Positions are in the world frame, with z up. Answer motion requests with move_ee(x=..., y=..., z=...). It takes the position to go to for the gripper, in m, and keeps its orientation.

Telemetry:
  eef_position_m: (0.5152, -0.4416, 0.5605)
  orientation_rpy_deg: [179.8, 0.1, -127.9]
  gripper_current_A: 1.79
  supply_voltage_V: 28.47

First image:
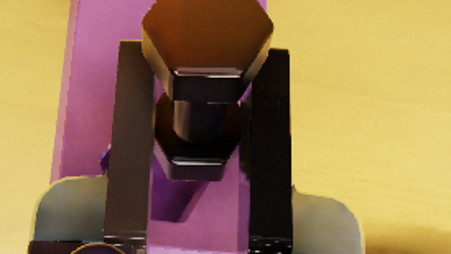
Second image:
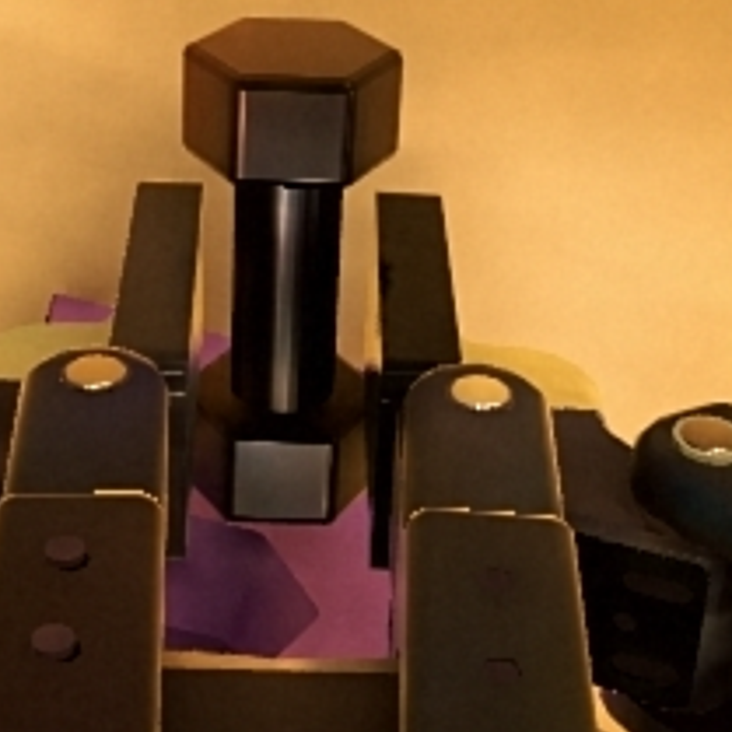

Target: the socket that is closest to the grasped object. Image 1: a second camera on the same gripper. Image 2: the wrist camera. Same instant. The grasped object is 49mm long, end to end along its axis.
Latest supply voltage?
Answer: 28.47 V

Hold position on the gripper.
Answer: move_ee(x=0.5152, y=-0.4416, z=0.5605)
